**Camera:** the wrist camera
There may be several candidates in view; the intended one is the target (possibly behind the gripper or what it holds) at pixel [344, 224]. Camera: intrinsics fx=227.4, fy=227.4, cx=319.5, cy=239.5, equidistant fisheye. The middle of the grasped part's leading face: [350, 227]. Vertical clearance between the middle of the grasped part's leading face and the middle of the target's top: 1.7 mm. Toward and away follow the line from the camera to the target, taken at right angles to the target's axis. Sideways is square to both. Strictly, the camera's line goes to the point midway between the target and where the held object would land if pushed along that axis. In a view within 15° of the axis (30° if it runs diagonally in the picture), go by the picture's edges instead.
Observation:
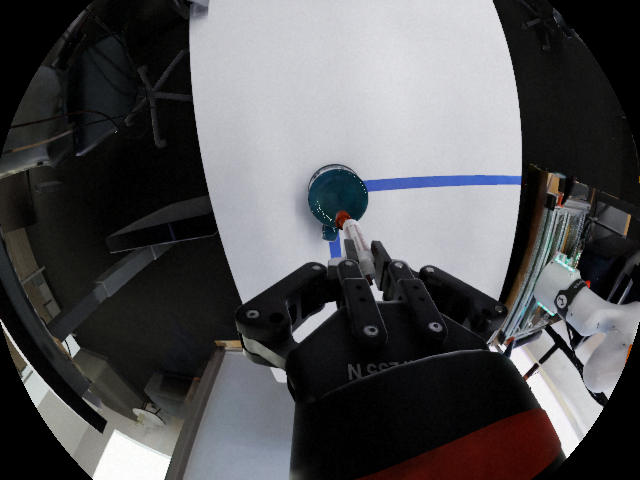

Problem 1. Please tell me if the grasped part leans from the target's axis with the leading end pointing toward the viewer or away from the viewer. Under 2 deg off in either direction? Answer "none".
none

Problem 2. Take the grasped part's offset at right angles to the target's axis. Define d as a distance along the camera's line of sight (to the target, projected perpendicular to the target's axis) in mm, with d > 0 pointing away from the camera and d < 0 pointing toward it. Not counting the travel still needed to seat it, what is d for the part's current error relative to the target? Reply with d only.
5.0

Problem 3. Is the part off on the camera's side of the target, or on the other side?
the other side

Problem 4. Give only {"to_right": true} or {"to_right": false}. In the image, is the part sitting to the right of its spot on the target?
{"to_right": true}

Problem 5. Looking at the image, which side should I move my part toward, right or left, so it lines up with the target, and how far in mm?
Left, 5.6 mm

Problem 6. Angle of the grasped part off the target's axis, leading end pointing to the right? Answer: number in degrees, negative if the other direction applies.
0
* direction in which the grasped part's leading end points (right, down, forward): [0.02, -0.36, 0.93]
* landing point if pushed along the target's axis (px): [350, 226]
